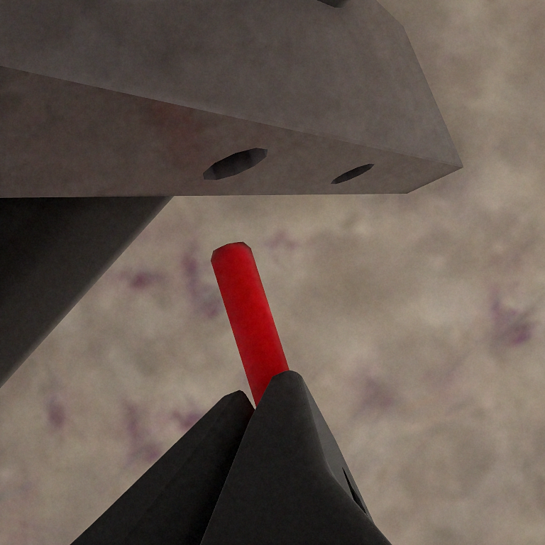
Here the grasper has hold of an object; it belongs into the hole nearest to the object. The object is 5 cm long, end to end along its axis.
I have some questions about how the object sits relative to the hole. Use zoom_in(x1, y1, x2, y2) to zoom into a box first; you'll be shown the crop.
zoom_in(80, 60, 400, 380)
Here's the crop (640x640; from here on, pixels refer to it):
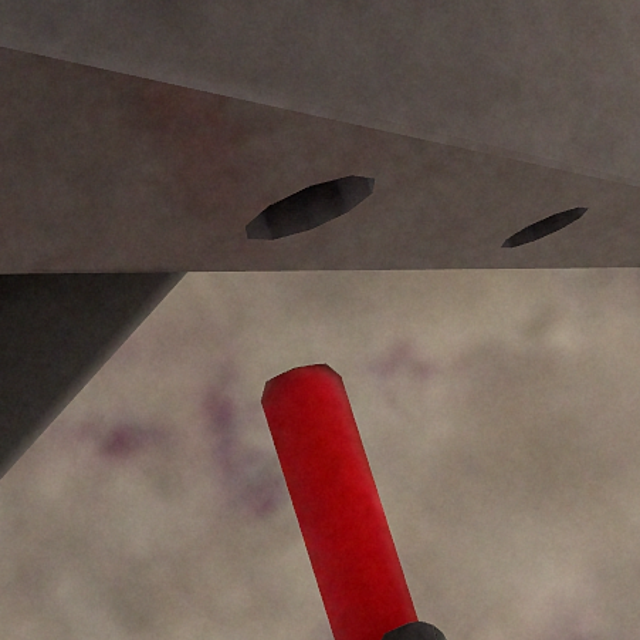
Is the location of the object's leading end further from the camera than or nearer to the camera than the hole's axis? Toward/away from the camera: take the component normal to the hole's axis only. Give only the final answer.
Further
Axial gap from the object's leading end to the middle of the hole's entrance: 7.9 mm
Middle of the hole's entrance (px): x=310, y=209
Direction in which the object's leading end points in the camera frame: [-0.30, -0.95, 0.07]
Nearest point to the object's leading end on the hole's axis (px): x=355, y=322
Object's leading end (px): x=294, y=367
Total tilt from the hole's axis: 4°
